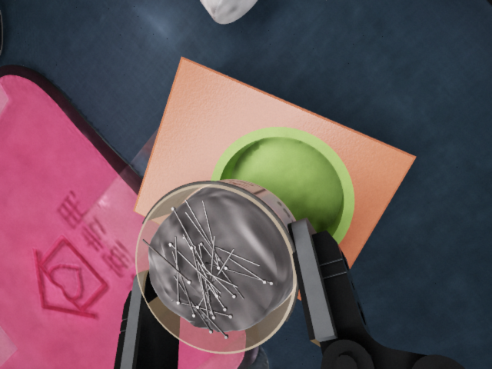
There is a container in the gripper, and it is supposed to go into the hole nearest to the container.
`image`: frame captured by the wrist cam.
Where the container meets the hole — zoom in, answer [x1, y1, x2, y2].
[100, 99, 370, 369]
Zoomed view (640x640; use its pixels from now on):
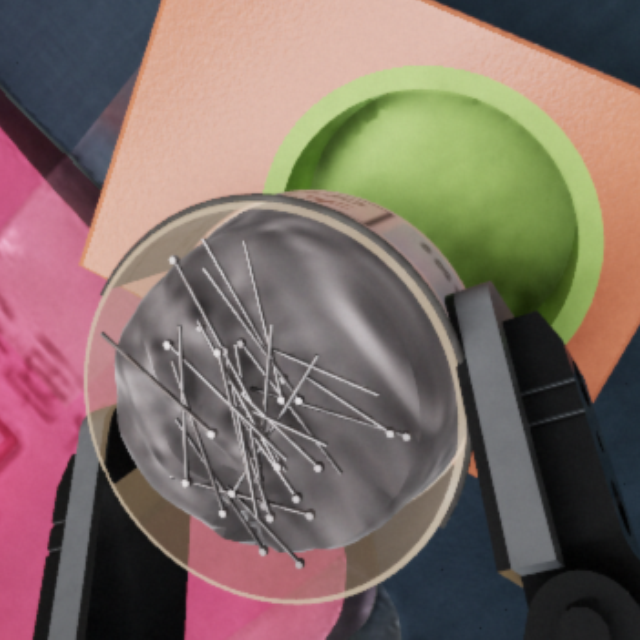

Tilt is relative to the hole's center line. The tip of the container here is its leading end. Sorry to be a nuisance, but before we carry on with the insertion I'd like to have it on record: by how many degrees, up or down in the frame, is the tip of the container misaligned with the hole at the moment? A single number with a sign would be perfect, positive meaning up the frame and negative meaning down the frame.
-7°

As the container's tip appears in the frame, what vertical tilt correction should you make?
Tip tilted up

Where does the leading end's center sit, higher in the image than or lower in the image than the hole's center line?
lower

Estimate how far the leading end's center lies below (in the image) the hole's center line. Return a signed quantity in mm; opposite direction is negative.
13.8

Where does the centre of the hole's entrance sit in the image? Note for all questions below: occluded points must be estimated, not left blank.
[420, 241]

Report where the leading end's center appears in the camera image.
[316, 356]

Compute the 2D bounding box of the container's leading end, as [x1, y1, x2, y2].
[167, 189, 485, 519]

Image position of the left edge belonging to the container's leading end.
[166, 338]

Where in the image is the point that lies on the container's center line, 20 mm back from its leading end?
[272, 394]

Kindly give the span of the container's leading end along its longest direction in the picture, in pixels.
339

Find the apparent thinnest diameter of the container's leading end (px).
308

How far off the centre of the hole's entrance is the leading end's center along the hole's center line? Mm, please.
30.3 mm

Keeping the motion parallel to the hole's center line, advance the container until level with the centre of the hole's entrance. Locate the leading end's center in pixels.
[359, 299]

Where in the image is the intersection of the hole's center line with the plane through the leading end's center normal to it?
[389, 287]

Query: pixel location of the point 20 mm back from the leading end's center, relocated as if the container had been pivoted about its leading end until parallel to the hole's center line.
[274, 410]
